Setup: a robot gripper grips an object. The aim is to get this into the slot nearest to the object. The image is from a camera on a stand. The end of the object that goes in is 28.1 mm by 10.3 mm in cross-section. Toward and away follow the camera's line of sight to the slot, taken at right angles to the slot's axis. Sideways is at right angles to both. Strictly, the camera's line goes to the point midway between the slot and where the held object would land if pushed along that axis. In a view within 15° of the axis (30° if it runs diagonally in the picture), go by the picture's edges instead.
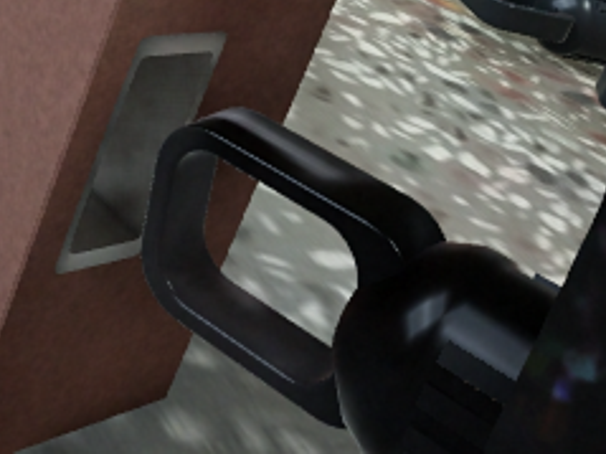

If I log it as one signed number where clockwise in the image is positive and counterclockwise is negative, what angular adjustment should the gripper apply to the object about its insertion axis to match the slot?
7°

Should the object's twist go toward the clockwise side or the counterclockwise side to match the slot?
clockwise

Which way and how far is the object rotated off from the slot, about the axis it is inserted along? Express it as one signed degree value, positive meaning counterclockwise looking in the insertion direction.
+7°

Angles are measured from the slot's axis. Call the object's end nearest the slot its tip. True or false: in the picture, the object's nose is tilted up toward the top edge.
False

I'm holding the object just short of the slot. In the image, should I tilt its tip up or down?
Up

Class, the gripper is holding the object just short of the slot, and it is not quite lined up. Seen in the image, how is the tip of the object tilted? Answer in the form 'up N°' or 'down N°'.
down 9°
